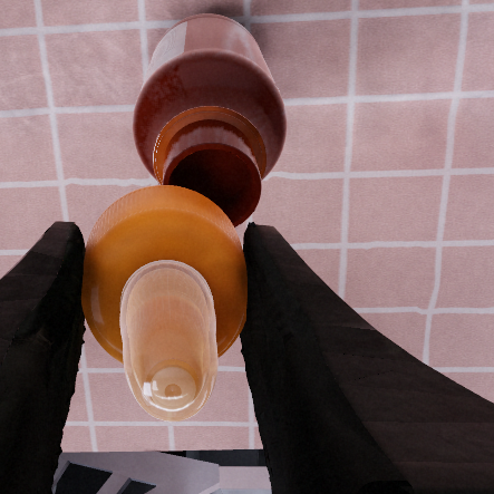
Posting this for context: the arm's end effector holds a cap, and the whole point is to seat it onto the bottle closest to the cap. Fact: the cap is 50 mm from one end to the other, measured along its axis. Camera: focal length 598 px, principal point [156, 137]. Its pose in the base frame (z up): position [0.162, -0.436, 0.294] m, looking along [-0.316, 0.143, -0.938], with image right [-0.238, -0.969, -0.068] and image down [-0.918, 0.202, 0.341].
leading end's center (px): [163, 261]
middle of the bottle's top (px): [211, 189]
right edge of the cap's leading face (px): [242, 263]
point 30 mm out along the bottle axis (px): [214, 252]
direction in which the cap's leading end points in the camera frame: [0.01, -0.11, 0.99]
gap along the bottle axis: 29.6 mm
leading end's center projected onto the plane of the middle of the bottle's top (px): [170, 198]
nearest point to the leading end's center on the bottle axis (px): [214, 251]
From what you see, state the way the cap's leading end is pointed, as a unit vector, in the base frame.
[-0.21, 0.11, -0.97]
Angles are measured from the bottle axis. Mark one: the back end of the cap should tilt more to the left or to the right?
left
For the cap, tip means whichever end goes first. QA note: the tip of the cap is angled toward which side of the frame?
Left
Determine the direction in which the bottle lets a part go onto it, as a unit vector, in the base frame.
[0.00, 0.00, -1.00]
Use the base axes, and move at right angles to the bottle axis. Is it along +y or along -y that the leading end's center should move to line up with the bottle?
-y
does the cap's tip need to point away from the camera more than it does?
no
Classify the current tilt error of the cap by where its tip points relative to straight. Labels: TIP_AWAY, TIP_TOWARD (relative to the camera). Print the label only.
TIP_AWAY
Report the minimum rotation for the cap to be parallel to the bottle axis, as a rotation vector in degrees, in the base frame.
[-6, -12, 0]
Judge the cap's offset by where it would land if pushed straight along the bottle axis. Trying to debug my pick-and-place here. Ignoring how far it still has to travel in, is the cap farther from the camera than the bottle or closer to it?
Farther
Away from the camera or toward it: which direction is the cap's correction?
Toward the camera.
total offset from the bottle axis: 10.7 mm
